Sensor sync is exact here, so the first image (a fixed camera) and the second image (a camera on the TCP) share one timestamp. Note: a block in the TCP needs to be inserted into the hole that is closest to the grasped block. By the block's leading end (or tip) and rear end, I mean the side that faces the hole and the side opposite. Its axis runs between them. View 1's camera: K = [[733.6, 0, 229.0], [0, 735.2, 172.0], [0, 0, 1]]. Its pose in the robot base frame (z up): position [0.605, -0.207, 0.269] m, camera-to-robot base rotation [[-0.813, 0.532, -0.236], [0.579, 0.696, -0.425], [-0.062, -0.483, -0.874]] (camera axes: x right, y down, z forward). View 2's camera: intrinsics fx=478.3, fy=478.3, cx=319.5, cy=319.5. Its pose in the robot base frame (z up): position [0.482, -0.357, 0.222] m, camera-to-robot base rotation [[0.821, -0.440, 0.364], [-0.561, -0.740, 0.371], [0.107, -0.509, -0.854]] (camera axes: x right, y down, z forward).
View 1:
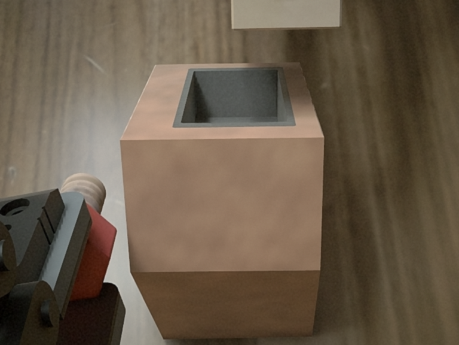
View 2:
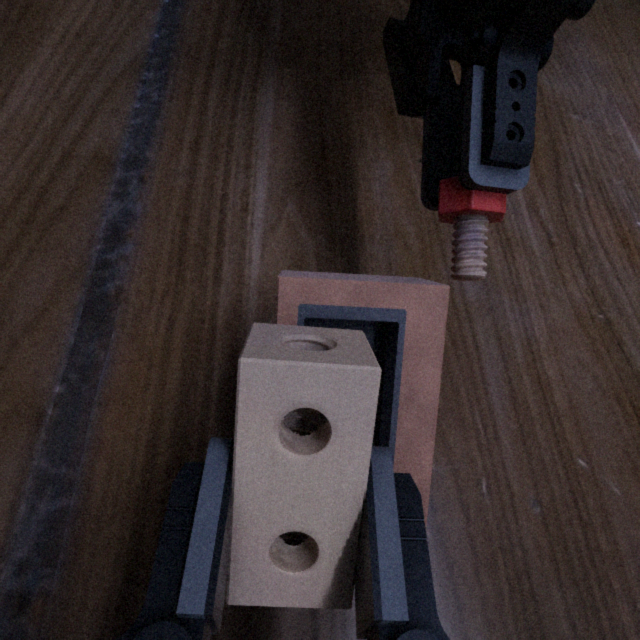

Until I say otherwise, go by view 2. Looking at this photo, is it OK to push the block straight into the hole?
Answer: No. Swing the block's rear end 5.4° toward the camera, pivoting on its leading end. Move the block 1.48 cm right and 0.53 cm away from the camera. Then guide it straight in.
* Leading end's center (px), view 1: (283, 20)
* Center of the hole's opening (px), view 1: (234, 93)
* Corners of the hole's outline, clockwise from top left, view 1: (193, 71), (277, 69), (287, 121), (180, 123)
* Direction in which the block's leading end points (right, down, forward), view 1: [0.02, 0.96, 0.28]
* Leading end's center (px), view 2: (299, 431)
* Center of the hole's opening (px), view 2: (345, 412)
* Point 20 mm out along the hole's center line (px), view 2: (352, 436)
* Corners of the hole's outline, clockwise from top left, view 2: (304, 317), (399, 322), (384, 501), (294, 499)
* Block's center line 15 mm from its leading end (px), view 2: (299, 459)
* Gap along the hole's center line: 2.36 cm
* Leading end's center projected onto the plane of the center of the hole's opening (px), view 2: (299, 403)
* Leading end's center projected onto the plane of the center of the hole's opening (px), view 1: (282, 94)
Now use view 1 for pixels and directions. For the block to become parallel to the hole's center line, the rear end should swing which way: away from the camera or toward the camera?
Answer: Toward
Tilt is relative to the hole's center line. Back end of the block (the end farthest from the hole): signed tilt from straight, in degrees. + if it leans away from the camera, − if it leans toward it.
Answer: 5.5°
